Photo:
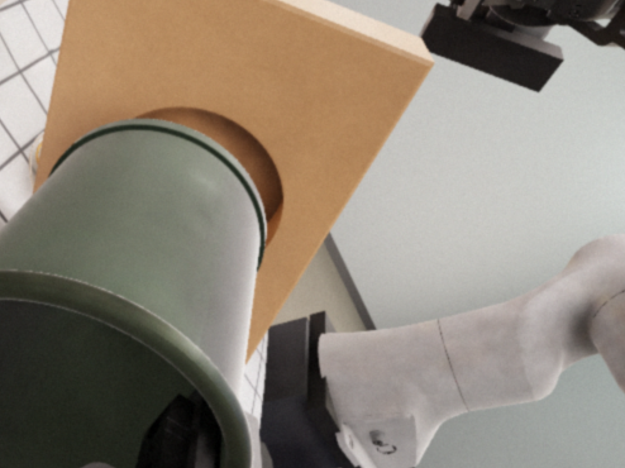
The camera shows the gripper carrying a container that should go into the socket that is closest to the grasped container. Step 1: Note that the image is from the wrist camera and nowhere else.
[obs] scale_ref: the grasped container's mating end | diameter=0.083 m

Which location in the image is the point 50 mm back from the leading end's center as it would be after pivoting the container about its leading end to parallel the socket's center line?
[112, 313]

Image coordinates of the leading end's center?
[153, 226]

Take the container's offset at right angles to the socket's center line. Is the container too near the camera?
Yes

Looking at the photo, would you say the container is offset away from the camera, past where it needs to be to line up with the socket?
No

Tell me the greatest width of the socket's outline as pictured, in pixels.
192 px

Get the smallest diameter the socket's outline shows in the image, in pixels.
165 px

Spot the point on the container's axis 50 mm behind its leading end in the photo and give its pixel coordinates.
[114, 311]

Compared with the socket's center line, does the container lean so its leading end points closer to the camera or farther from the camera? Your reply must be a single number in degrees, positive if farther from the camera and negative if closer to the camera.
1.3

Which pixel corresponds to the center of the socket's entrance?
[185, 199]

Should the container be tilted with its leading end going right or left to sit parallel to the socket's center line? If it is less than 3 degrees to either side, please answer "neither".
neither

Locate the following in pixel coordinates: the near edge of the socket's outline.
[222, 115]

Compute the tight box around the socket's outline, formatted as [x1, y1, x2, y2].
[94, 107, 282, 276]

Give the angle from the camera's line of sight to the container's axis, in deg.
33.9 degrees

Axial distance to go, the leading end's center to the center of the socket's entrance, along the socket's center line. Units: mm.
44 mm

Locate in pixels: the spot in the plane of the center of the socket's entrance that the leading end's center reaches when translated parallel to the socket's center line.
[177, 173]

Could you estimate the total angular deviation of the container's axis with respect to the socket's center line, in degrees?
1.3 degrees
